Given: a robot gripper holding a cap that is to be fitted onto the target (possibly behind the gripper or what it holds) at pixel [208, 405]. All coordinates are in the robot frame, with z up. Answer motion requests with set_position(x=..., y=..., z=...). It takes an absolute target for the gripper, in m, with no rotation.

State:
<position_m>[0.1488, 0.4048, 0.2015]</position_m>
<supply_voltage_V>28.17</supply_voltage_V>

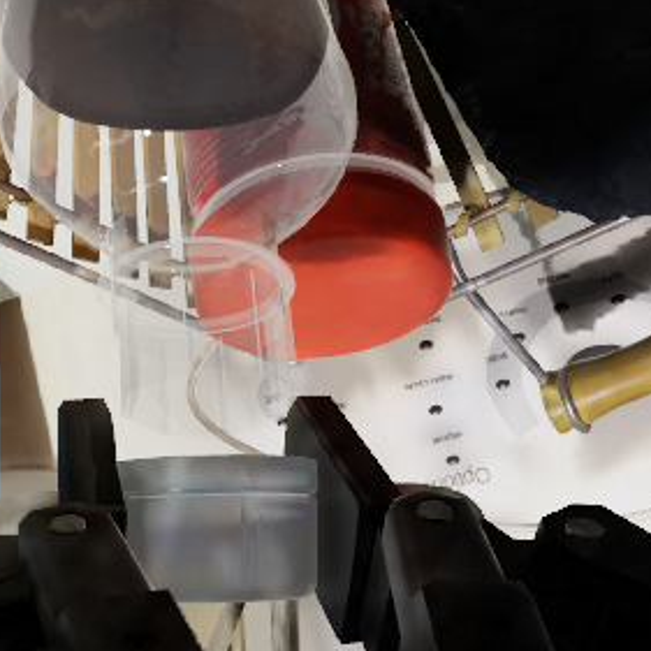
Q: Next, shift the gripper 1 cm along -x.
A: set_position(x=0.1388, y=0.4048, z=0.2015)

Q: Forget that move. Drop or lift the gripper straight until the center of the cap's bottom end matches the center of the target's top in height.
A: set_position(x=0.1488, y=0.4048, z=0.1931)
